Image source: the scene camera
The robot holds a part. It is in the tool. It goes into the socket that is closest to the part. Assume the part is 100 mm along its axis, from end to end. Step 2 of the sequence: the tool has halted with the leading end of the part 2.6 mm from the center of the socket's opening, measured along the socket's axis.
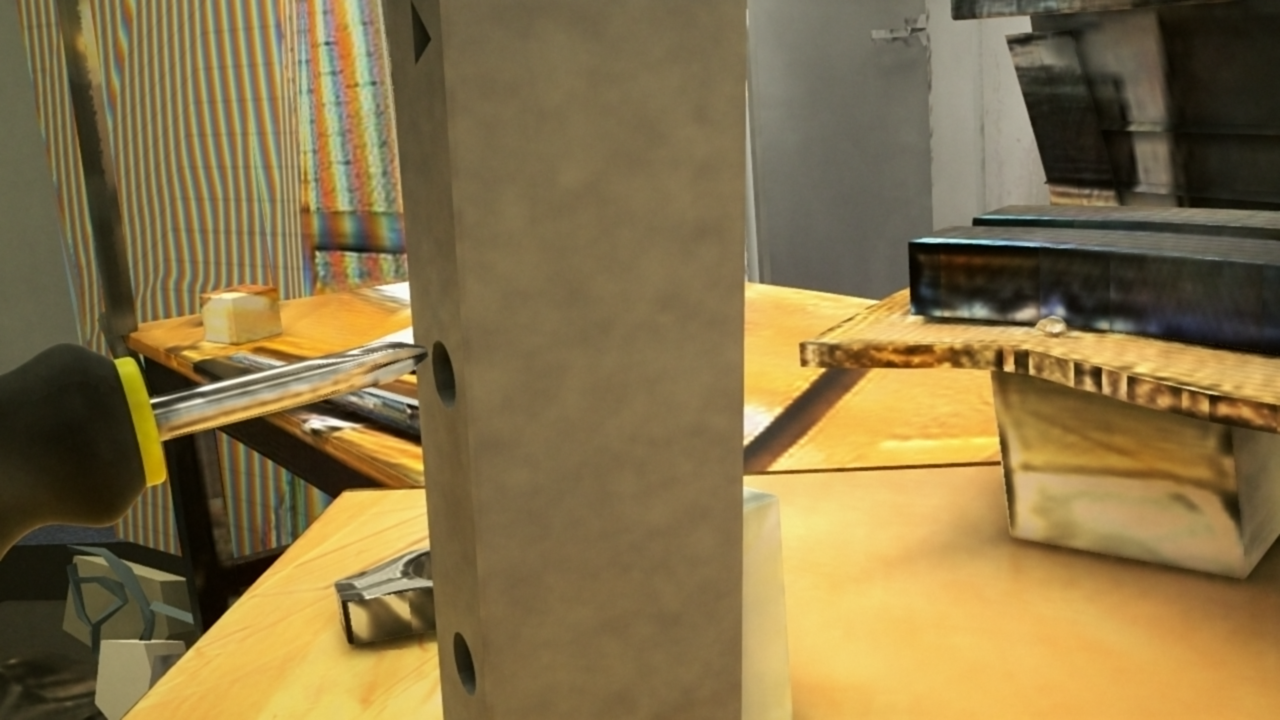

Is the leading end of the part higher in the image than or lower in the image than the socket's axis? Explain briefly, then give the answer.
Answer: Leading end at (426, 351), socket at (443, 375)
Gap along the axis ≈ 2.6 mm
Pushed straight in, it lands at (444, 348)
Its miss has a component of 26.4 px up in the image
Scale that way ≈ 7.18 px/mm
Offset = 26.4 / 7.18 = 3.7 mm
=> Higher
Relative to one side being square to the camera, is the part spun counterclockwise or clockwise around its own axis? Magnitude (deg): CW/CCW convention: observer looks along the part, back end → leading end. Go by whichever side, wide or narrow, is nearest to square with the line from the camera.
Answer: 23° clockwise
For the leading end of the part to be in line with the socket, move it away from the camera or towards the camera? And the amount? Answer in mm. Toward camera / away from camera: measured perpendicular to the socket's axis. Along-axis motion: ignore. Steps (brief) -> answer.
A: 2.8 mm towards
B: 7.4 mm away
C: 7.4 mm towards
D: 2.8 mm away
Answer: Leading end at (426, 351), socket at (443, 375)
Gap along the axis ≈ 2.6 mm
Pushed straight in, it lands at (444, 348)
Its miss has a component of 5.7 px towards the camera
Scale that way ≈ 2.06 px/mm
Offset = 5.7 / 2.06 = 2.8 mm
=> D
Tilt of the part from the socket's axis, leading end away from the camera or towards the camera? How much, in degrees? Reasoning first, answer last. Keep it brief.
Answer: If it were straight, the part would be seen about 74° from end-on
It's seen about 75° from end-on
Its back end leans 75 - 74 = 1° away from the camera, so its leading end points towards the camera
=> 1° towards
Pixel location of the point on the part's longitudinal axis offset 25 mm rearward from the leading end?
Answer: (245, 397)
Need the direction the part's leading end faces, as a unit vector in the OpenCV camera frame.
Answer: [0.89, -0.24, 0.39]
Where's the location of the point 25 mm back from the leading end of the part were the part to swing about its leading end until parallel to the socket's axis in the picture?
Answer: (243, 384)
